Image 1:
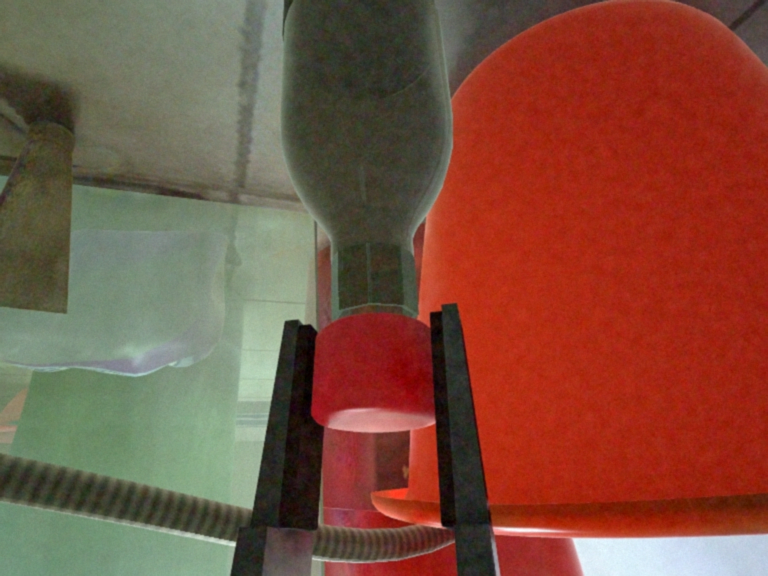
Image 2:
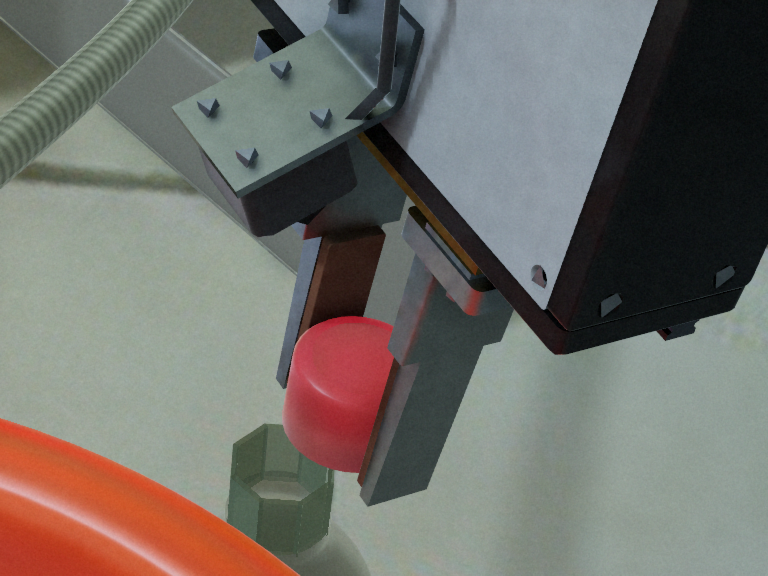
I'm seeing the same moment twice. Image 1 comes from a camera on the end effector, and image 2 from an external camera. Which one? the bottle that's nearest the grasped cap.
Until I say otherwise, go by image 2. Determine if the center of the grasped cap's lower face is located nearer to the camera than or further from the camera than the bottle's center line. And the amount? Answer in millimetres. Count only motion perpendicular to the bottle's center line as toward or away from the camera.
further, 4.9 mm

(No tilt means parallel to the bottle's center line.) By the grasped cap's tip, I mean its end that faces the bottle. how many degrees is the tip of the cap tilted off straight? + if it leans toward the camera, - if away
+4°

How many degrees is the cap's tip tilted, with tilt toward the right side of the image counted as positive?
-4°
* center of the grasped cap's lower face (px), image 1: [376, 333]
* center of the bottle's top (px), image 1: [375, 317]
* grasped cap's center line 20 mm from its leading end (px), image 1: [377, 411]
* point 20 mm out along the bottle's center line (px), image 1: [377, 385]
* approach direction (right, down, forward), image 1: [-0.05, -0.93, 0.38]
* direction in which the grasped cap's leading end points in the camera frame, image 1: [-0.01, -0.89, 0.45]
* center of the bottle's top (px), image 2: [283, 463]
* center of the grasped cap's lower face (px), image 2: [347, 428]
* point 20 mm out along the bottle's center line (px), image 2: [288, 407]
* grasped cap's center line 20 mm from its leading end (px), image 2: [361, 367]
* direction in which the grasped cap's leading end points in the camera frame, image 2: [-0.16, 0.74, 0.65]
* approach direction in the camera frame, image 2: [-0.10, 0.71, 0.70]
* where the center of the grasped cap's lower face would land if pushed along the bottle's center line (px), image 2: [344, 454]
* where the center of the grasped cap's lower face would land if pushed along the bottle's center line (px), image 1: [375, 300]

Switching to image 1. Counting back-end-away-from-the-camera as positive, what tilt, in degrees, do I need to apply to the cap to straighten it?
5 degrees

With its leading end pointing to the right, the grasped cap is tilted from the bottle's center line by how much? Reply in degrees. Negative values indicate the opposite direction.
+2

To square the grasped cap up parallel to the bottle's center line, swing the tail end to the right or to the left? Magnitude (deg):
right, 2°
